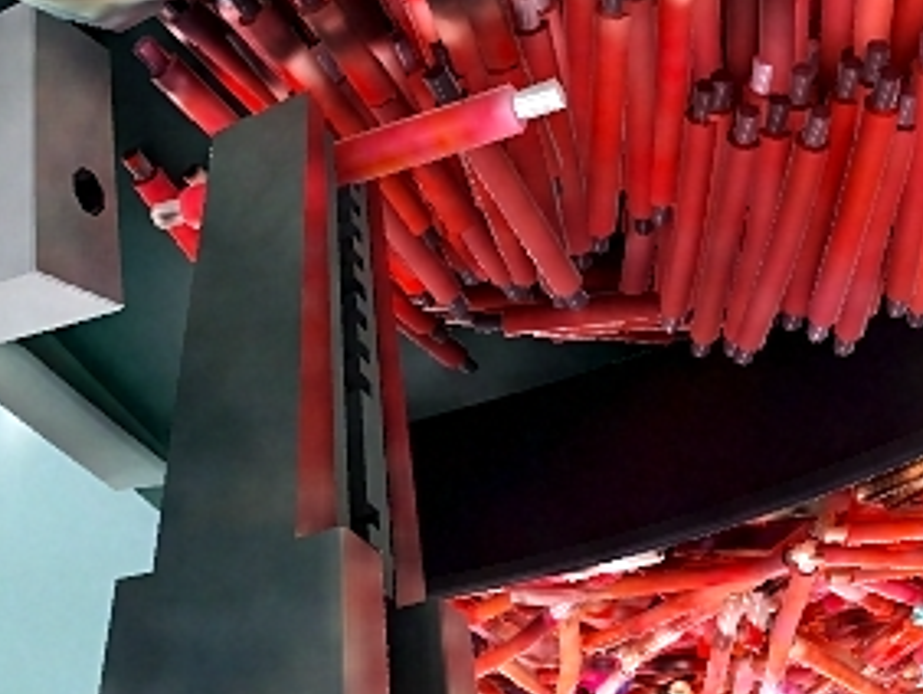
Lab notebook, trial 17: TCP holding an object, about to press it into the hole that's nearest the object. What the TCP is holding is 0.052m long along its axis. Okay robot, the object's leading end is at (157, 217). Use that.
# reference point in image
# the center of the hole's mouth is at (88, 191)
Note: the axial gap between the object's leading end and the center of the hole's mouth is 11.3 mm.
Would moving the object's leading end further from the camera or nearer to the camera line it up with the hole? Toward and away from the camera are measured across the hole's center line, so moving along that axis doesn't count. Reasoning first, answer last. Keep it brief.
Leading end at (157, 217), hole at (88, 191)
Gap along the axis ≈ 11.3 mm
Pushed straight in, it lands at (85, 241)
Its miss has a component of 21.0 px nearer to the camera
Scale that way ≈ 4.3 px/mm
Offset = 21.0 / 4.3 = 4.9 mm
So: further
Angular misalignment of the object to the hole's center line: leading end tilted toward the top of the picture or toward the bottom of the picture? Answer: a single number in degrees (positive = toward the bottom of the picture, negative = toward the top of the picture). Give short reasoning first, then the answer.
Leading end at (157, 217)
50 mm back along its center line: (545, 97)
If it were straight, that would be at (543, 68)
The difference has a component of 26.0 px toward the bottom of the picture
At about 9.47 px/mm, that's 26.0 / 9.47 = 2.7 mm
Its rear end leans asin(2.7 / 50) = 3° that way, so its leading end points toward the top of the picture
So: -3
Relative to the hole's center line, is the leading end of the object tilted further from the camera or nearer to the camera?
further
